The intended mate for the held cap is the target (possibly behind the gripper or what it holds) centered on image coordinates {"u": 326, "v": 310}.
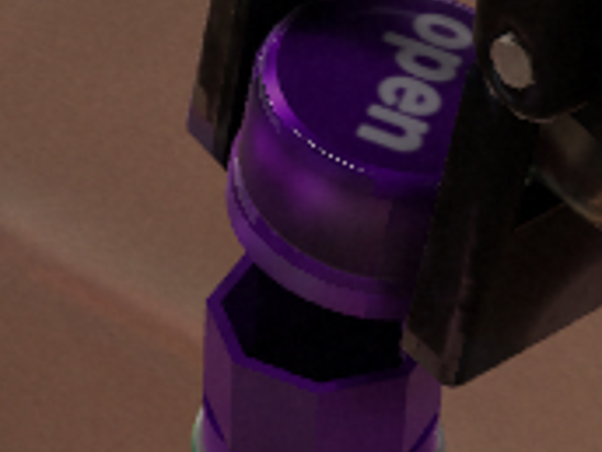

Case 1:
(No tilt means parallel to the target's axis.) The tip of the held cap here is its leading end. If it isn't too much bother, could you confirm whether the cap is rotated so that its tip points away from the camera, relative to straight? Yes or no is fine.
Yes
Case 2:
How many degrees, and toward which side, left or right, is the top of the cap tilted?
6.4 degrees, right
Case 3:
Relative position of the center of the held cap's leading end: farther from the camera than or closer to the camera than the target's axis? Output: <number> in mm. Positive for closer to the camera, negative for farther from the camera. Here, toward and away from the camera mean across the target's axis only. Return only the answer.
-0.5
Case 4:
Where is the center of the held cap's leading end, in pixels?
[375, 207]
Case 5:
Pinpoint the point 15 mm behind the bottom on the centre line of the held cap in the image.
[401, 97]
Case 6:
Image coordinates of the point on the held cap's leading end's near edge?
[366, 318]
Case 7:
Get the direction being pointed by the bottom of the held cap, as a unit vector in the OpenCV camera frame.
[-0.21, 0.70, 0.68]
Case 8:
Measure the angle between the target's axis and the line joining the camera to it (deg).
48.3°
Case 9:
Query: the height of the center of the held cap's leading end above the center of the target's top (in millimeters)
13.2 mm
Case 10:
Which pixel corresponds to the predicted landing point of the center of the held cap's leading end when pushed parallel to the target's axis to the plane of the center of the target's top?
[367, 309]
